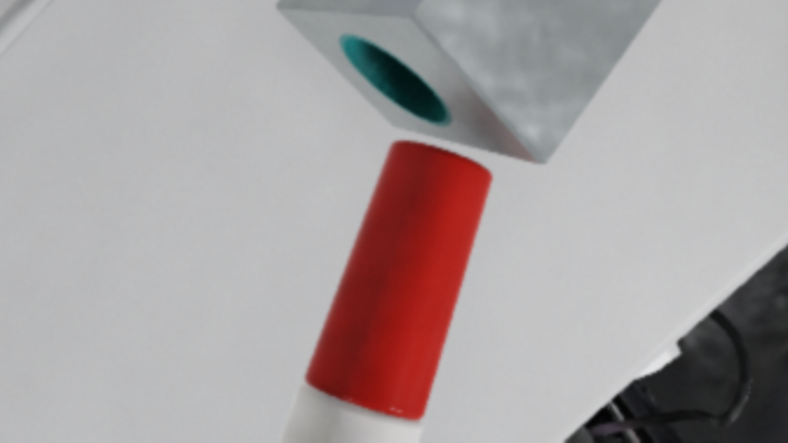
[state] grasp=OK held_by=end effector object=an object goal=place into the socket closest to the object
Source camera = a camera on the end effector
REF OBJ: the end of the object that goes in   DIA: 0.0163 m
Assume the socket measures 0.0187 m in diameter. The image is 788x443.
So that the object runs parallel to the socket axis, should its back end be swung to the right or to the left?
left
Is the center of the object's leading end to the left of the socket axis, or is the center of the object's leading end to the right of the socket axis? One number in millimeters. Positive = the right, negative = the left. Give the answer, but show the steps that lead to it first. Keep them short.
Leading end at x=442, y=157, socket at x=394, y=81
Gap along the axis ≈ 5.3 mm
Pushed straight in, it lands at x=464, y=129
Its miss has a component of 84.0 px to the right
Scale that way ≈ 6.86 px/mm
Offset = 84.0 / 6.86 = 12.2 mm
=> 12.2
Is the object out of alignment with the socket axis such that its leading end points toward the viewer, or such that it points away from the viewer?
toward
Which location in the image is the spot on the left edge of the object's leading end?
x=391, y=139
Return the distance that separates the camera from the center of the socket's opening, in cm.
14.0 cm
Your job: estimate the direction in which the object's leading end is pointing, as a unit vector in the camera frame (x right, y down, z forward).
[0.30, -0.92, 0.23]
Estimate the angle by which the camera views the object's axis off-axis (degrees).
80 degrees
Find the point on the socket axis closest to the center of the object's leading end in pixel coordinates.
x=372, y=109
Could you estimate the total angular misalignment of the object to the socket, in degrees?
19 degrees
